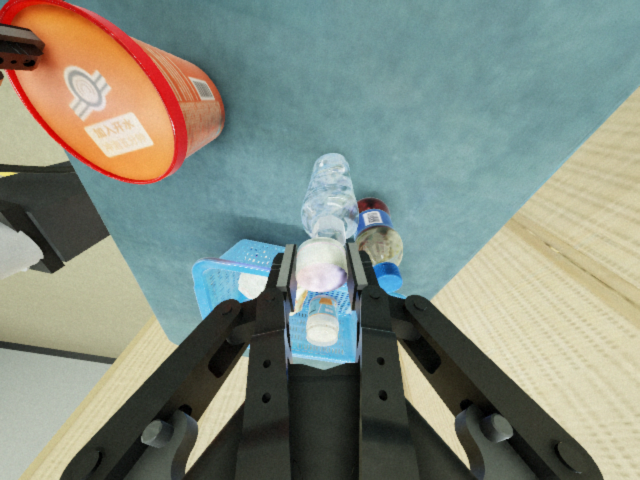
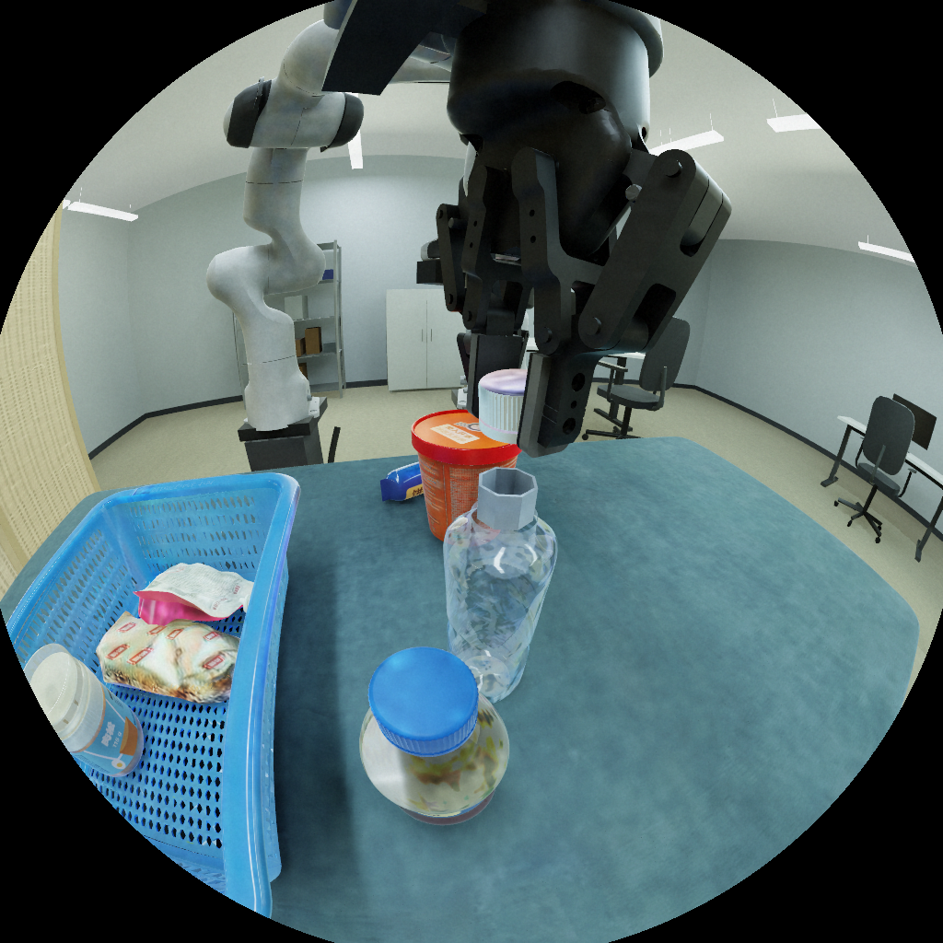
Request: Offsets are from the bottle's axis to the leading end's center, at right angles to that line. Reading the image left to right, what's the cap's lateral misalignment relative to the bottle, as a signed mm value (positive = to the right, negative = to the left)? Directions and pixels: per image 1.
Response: -5 mm
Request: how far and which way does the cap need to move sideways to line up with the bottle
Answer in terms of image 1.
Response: 5 mm right
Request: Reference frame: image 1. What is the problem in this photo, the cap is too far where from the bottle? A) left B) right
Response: A
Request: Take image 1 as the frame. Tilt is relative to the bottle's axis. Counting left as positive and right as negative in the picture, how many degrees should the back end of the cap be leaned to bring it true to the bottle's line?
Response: 5°
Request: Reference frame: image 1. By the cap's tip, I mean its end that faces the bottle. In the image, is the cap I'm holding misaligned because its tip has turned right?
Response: No
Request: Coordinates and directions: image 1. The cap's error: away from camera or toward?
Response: Toward the camera.
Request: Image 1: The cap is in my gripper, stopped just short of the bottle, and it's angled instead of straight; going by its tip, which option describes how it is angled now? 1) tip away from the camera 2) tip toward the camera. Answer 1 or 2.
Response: 2
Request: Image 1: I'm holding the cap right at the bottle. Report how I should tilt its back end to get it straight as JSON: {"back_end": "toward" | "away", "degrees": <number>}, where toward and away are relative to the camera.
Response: {"back_end": "toward", "degrees": 8}
